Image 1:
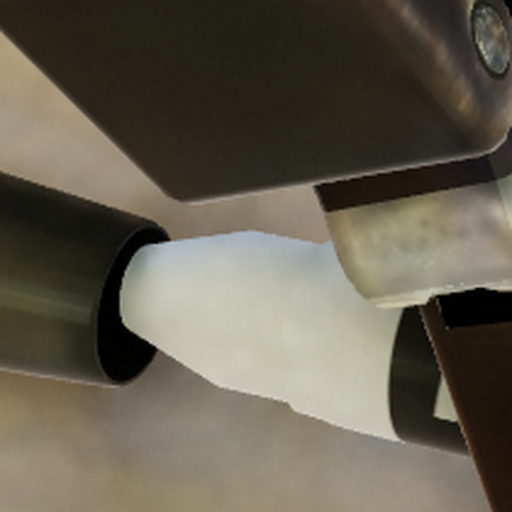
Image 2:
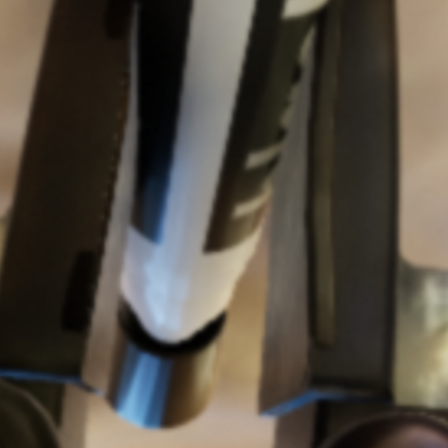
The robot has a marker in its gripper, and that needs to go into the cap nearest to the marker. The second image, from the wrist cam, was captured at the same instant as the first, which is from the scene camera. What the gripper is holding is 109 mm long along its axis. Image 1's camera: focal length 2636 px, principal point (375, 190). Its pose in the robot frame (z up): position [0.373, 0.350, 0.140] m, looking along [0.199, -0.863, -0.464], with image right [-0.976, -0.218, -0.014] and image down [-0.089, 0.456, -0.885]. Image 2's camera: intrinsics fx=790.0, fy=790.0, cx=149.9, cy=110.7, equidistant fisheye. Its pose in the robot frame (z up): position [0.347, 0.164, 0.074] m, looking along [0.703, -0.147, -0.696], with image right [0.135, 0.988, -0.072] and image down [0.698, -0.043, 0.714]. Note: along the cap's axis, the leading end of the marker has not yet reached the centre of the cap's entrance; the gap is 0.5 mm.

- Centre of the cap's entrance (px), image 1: (136, 304)
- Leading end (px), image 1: (141, 287)
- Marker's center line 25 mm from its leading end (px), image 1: (389, 341)
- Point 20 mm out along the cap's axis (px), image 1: (331, 351)
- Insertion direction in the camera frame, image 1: [-0.91, -0.19, 0.37]
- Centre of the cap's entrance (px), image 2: (171, 307)
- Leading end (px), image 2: (170, 316)
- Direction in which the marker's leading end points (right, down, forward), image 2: [-0.07, 0.69, 0.72]
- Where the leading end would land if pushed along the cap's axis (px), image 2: (169, 318)
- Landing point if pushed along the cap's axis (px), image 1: (136, 286)

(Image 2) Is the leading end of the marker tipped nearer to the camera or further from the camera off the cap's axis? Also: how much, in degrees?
Further, 1 deg

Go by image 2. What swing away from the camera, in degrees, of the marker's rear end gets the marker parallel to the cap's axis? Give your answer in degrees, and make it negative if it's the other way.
1

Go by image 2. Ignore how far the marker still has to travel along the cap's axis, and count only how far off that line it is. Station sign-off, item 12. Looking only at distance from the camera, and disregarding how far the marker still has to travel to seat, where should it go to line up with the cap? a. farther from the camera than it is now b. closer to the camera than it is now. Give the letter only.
a

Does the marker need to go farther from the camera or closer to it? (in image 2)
Farther from the camera, by 2 mm.

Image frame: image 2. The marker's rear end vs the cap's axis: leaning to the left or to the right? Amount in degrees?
0 deg
